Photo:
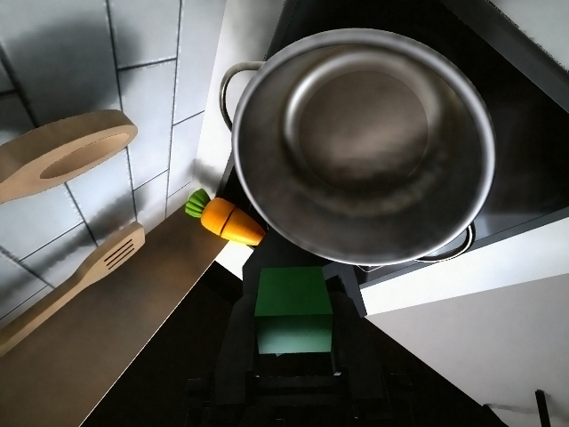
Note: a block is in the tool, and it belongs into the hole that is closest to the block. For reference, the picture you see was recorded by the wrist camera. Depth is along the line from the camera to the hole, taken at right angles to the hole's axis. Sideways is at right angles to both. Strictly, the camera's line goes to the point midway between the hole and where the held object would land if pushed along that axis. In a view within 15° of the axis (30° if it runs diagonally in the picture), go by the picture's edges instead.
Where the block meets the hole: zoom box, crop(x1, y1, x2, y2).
crop(170, 150, 400, 380)
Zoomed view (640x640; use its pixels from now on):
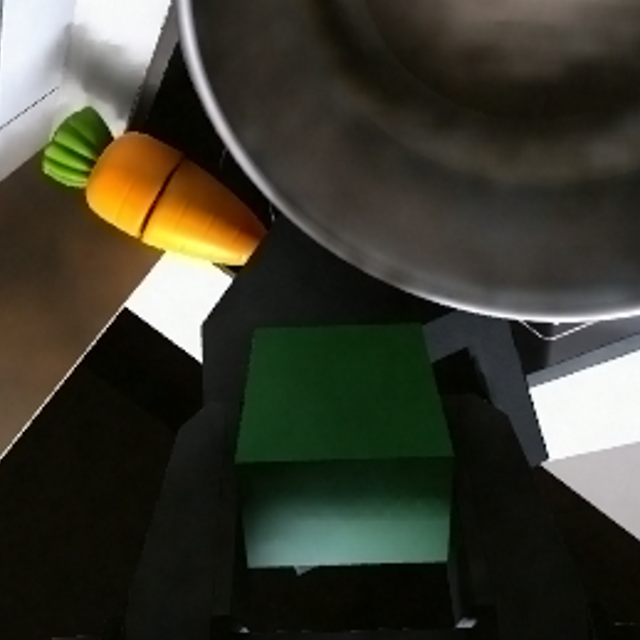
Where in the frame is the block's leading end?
(339, 372)
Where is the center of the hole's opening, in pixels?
(421, 417)
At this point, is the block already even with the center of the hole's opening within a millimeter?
no
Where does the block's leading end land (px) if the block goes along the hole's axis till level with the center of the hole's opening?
(332, 352)
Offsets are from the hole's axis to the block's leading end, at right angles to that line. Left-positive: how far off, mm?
14.3 mm
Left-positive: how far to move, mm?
-14.3 mm
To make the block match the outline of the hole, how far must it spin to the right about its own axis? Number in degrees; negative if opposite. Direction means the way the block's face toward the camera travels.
-18
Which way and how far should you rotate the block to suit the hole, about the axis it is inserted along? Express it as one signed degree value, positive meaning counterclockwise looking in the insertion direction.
+18°
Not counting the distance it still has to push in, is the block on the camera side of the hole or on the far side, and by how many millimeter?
On the camera side, 31.0 mm.
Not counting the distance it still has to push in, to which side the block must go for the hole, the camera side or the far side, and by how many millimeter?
To the far side, 31.0 mm.
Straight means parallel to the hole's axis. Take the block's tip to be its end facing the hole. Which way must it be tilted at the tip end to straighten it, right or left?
left
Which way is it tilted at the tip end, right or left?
right
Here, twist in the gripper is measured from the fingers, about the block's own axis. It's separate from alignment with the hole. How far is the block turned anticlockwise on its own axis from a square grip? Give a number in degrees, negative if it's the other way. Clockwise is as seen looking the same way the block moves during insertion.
0
